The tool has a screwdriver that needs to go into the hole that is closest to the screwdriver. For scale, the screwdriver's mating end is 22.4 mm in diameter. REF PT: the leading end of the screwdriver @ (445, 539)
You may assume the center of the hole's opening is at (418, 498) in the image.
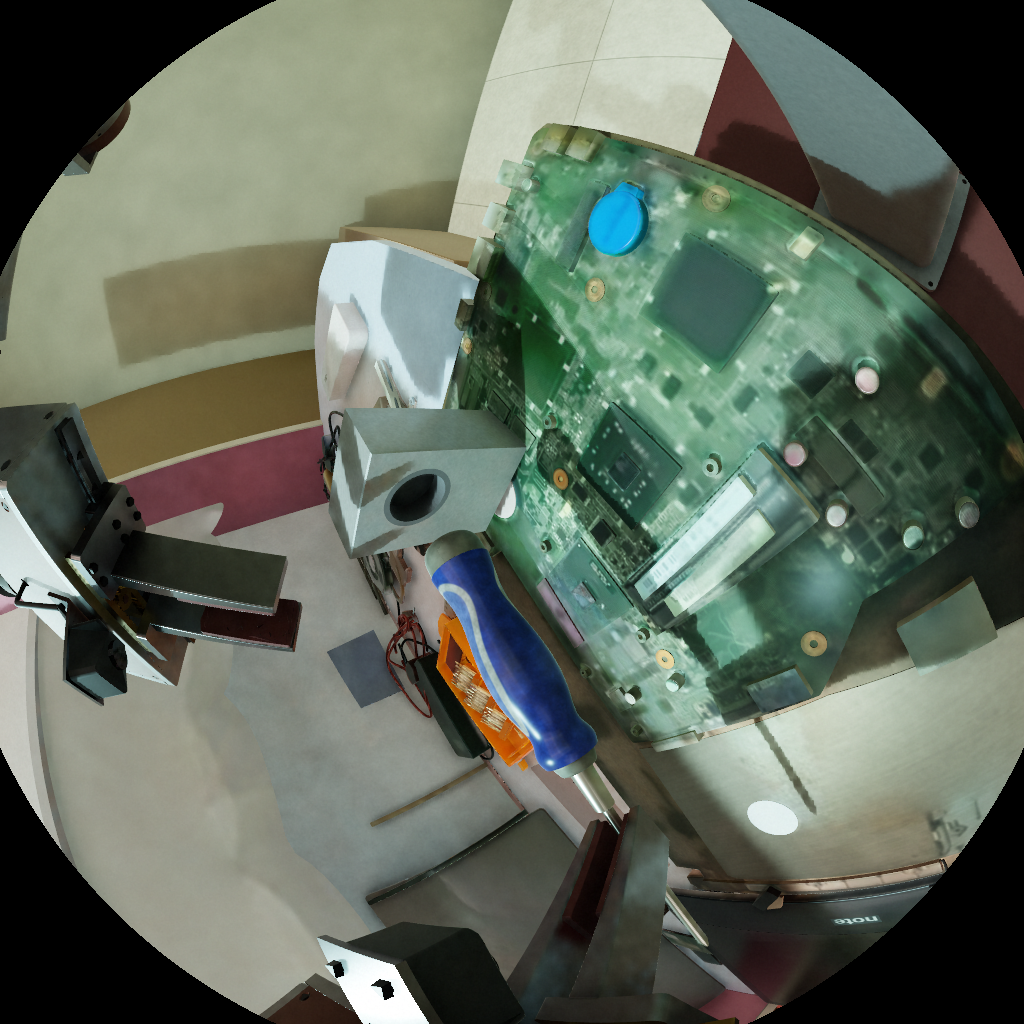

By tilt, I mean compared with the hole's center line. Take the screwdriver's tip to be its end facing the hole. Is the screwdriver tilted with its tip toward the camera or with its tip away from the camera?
It's tilted 7° with its tip toward the camera.
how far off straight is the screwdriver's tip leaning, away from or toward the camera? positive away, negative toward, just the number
-7°
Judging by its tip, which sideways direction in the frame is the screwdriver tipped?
Right
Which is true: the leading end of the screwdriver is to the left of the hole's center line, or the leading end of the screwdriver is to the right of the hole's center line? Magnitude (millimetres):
0 mm
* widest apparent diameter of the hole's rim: 62 px
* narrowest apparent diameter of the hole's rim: 39 px
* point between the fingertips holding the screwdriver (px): (629, 834)
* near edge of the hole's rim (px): (406, 481)
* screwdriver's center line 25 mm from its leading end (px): (477, 597)
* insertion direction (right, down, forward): [-0.57, -0.67, 0.48]
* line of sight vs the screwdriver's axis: 66°
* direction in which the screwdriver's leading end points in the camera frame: [-0.50, -0.78, 0.39]
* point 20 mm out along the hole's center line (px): (441, 533)
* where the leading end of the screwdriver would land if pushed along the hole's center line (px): (418, 499)
